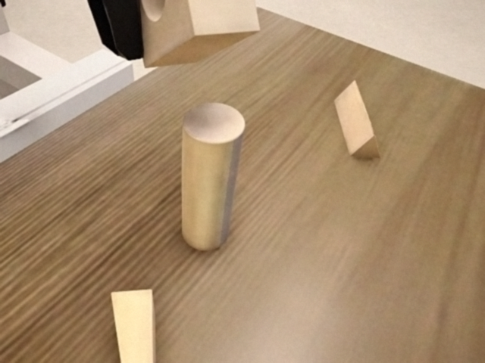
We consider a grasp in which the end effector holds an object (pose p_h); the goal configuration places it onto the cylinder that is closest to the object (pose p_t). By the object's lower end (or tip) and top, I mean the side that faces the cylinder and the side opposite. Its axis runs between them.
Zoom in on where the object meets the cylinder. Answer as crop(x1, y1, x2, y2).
crop(60, 0, 310, 250)
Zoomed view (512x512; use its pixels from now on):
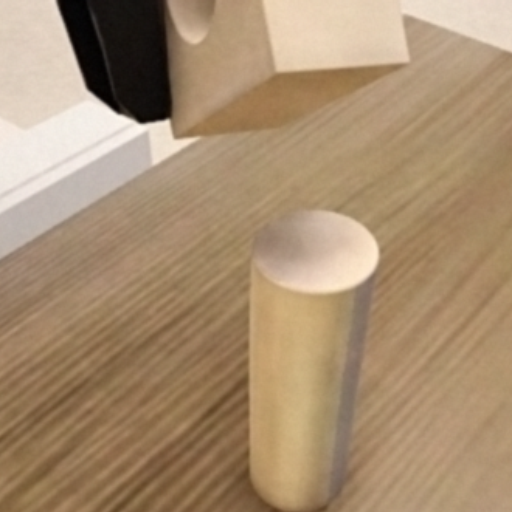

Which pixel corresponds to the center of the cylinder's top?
(316,247)

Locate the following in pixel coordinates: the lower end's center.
(278,106)

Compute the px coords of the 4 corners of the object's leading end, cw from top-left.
(172,140), (277,73), (411,63), (280,128)

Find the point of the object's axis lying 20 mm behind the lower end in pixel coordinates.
(259,10)

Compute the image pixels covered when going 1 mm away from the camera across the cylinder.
2.7

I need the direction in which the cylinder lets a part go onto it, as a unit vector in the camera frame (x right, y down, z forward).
[-0.11, 0.67, 0.73]

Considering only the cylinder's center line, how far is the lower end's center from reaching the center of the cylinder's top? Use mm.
26.2 mm

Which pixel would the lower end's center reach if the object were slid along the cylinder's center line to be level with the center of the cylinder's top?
(276,205)

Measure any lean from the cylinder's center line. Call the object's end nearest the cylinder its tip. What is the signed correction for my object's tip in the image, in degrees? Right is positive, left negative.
-14°

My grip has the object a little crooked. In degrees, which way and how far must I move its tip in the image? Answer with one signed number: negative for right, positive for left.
14°

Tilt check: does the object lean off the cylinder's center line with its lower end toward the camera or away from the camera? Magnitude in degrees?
Toward, 38°

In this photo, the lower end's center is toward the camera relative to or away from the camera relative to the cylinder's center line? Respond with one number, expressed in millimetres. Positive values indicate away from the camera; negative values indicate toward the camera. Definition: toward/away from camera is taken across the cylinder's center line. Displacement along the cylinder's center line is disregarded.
15.0

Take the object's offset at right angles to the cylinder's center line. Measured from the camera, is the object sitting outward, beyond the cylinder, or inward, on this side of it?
Outward
